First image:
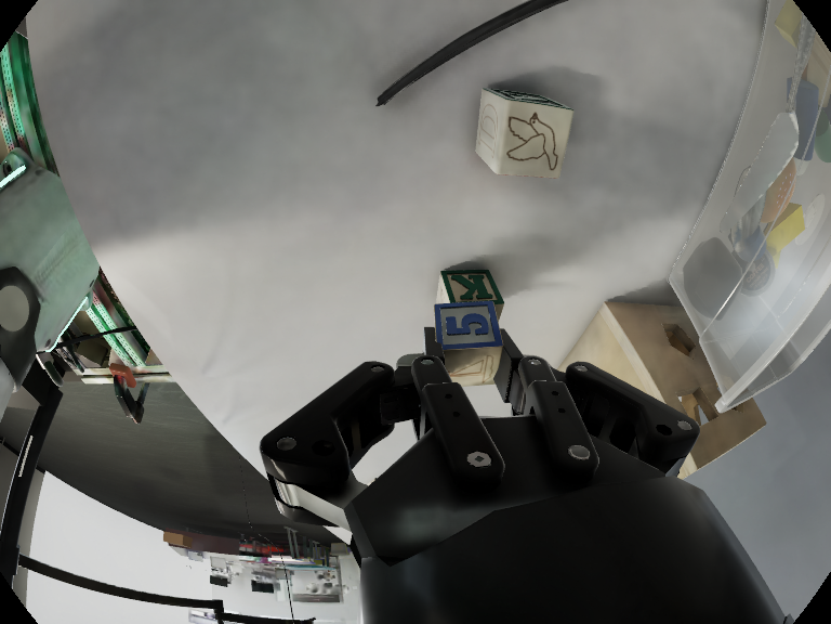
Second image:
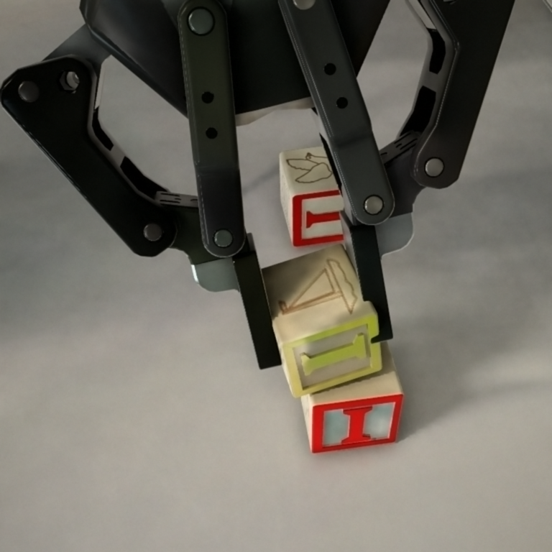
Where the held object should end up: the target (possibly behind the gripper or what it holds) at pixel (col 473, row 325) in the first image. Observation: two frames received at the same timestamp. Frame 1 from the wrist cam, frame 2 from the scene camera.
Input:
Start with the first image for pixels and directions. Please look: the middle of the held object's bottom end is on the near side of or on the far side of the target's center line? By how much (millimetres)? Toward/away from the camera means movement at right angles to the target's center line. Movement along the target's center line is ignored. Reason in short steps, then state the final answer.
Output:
The first image: leading end at (462, 323), target at (473, 325)
The second image: leading end at (323, 347), target at (348, 361)
Let g be the gap along the axis, d the offset away from the first image's camera, and s the offset to the right in the first image
s ≈ -5.1 mm
In the first image it looks -3.0 mm out along the axis: 0.77 g + 0.64 d + 0.01 s = -3.0
In the second image it looks 3.6 mm out along the axis: 0.6 g - 0.63 d + 0.49 s = 3.6
Solving: g = 2.4 mm, d = -7.4 mm
So: near side, 7.4 mm
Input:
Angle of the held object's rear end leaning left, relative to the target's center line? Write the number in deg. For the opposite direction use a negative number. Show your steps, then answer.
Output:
Leading end at (462, 323)
20 mm back along its center line: (466, 353)
If it were straight, that would be at (472, 353)
The difference has a component of 5.3 px left
At about 2.07 px/mm, that's 5.3 / 2.07 = 2.6 mm
Its rear end leans asin(2.6 / 20) = 7° that way, so its leading end points right
So: 7
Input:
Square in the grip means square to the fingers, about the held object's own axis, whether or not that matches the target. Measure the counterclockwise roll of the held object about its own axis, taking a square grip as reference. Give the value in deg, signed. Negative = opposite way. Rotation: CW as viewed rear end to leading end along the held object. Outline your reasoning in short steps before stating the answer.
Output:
Across its leading end, its midline runs from (434, 324) to (490, 321)
Square in the fingers, that would run from (434, 322) to (490, 323)
So it's rolled about 6° counterclockwise
So: 6
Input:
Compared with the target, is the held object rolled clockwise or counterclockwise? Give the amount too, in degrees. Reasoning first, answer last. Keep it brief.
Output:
Across its leading end, its midline runs from (434, 324) to (490, 321)
Matched to the target, that would run from (434, 322) to (490, 324)
So it's rolled about 8° counterclockwise
So: counterclockwise, 8°
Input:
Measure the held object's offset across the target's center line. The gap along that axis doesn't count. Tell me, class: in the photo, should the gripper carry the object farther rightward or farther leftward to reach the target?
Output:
It should carry it farther rightward.
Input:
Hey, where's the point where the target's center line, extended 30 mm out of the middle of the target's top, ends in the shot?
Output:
(488, 370)
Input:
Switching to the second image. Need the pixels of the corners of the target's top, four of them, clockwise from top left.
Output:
(296, 330), (381, 319), (405, 394), (311, 406)
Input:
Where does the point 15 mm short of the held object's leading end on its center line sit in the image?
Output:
(318, 319)
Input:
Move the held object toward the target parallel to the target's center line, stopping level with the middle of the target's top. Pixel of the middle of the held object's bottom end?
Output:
(323, 352)
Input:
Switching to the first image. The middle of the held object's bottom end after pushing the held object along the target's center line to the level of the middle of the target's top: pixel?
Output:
(461, 319)
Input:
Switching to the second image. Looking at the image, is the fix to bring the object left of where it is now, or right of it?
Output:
The fix is to bring it right.
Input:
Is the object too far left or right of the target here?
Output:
left
